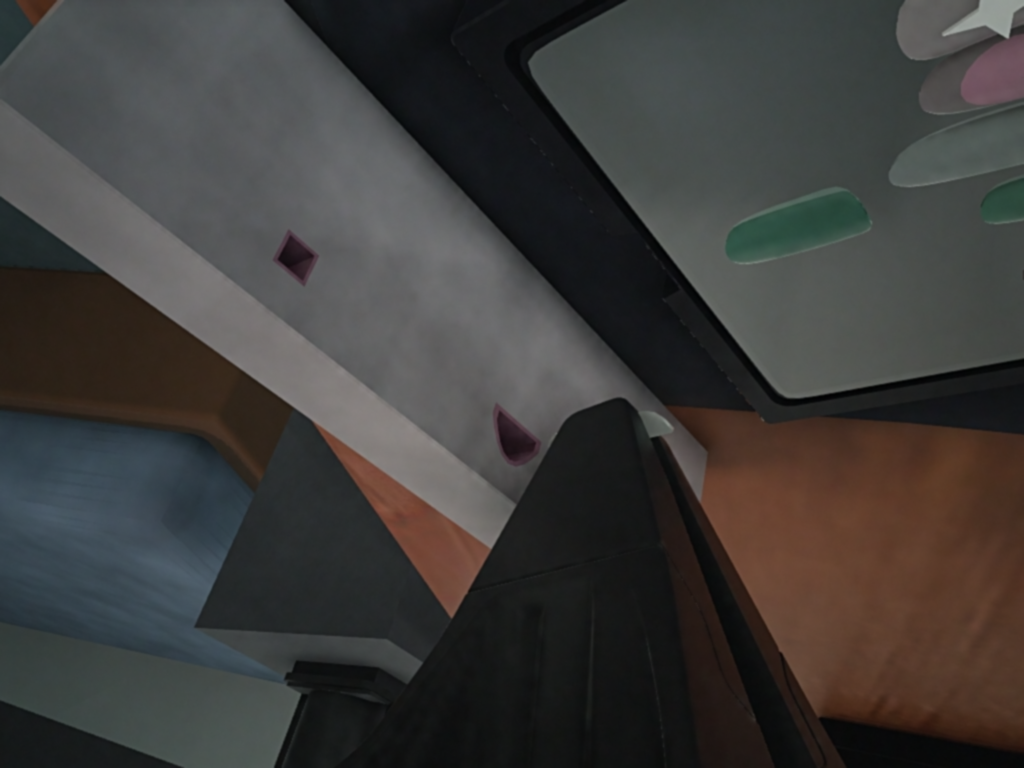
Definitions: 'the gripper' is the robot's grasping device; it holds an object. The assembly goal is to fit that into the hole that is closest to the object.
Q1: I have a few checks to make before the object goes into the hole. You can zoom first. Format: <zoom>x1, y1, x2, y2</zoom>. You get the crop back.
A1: <zoom>370, 300, 670, 600</zoom>
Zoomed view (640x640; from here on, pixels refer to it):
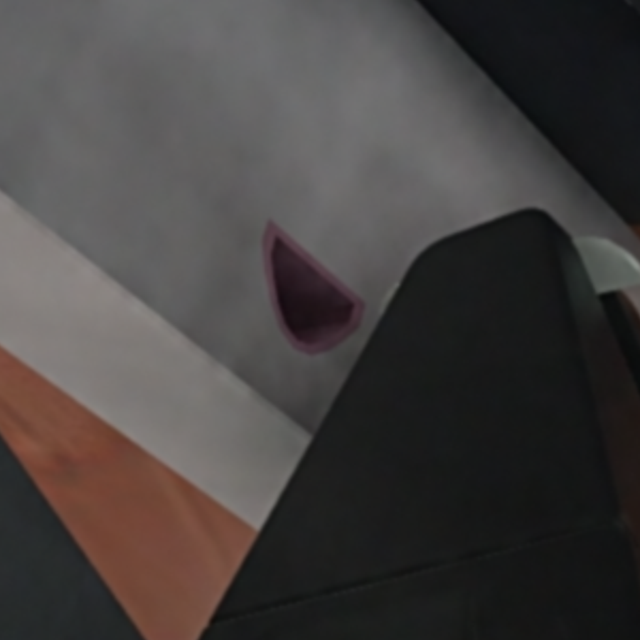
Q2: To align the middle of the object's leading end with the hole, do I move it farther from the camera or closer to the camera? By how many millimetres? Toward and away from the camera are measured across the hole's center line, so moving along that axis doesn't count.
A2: 0.0 mm
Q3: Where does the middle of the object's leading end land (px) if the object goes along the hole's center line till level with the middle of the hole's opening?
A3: [310, 327]
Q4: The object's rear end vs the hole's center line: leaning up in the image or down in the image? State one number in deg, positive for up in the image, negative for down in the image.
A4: 1
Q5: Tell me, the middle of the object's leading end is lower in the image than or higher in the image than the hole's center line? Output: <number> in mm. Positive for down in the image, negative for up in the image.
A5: 1.8
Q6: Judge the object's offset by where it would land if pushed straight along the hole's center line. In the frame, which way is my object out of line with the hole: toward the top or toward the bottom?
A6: bottom
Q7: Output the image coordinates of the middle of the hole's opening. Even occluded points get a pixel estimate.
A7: [306, 304]
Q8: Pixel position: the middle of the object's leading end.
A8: [385, 314]
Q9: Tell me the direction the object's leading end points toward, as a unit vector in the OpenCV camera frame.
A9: [-0.76, 0.19, 0.62]
